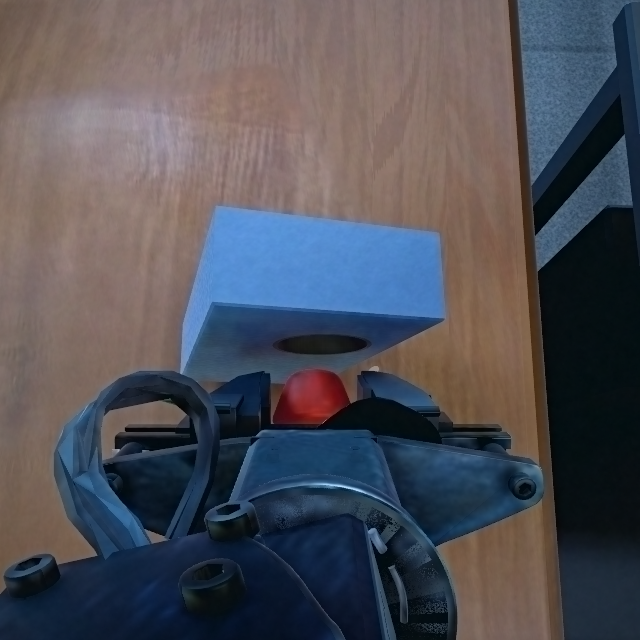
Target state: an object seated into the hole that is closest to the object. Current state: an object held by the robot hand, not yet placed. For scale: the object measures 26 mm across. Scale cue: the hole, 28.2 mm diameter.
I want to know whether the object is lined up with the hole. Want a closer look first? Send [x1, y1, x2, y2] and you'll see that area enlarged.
[210, 290, 420, 500]
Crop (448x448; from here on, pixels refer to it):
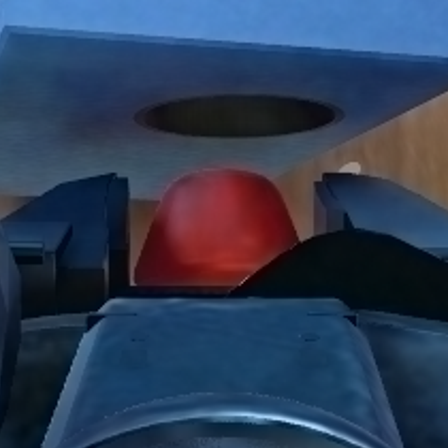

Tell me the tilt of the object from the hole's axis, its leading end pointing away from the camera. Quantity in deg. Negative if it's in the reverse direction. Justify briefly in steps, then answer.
If it were straight, the object would be seen about 80° from end-on
It's seen about 75° from end-on
Its tail end leans 80 - 75 = 5° nearer to the camera, so its leading end points further from the camera
Answer: 5

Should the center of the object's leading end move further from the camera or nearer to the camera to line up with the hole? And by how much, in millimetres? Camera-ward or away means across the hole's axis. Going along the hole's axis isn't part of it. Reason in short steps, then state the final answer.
Leading end at x=222, y=174, hole at x=239, y=118
Gap along the axis ≈ 6.9 mm
Pushed straight in, it lands at x=221, y=129
Its miss has a component of 10.9 px further from the camera
Scale that way ≈ 1.41 px/mm
Offset = 10.9 / 1.41 = 7.7 mm
Answer: Nearer, 7.7 mm

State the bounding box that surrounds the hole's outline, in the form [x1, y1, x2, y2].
[142, 95, 335, 137]

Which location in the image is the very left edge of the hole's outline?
x=142, y=119

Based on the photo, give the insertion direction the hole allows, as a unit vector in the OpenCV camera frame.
[-0.01, -0.97, 0.26]

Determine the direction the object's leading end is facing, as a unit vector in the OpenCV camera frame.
[-0.01, -0.94, 0.34]
